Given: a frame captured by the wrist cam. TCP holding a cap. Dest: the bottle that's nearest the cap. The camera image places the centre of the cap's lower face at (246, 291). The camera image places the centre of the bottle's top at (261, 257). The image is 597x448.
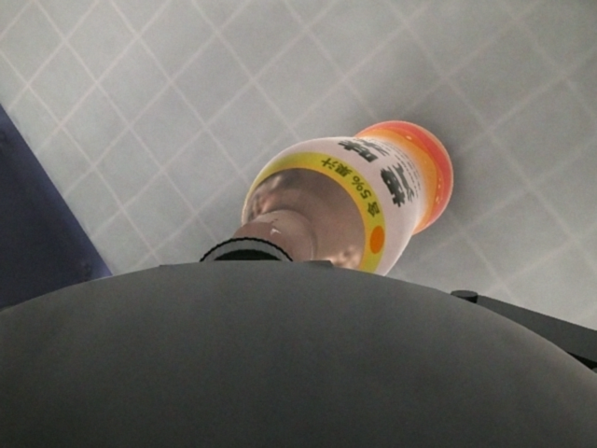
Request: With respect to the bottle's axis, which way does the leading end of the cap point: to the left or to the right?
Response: left

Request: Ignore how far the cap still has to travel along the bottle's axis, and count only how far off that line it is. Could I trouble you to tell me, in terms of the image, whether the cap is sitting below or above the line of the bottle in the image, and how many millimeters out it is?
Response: Above, 3.4 mm

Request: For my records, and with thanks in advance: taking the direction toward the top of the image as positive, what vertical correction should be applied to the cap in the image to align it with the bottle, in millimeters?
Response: -3.4 mm

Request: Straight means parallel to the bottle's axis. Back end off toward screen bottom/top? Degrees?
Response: Toward screen top, 5°

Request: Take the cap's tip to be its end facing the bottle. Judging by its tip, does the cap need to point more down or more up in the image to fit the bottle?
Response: up
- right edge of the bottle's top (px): (296, 261)
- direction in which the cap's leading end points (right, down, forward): [-0.08, -0.14, 0.99]
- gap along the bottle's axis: 41.4 mm
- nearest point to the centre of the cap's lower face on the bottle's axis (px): (197, 296)
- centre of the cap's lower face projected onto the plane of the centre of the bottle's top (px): (304, 252)
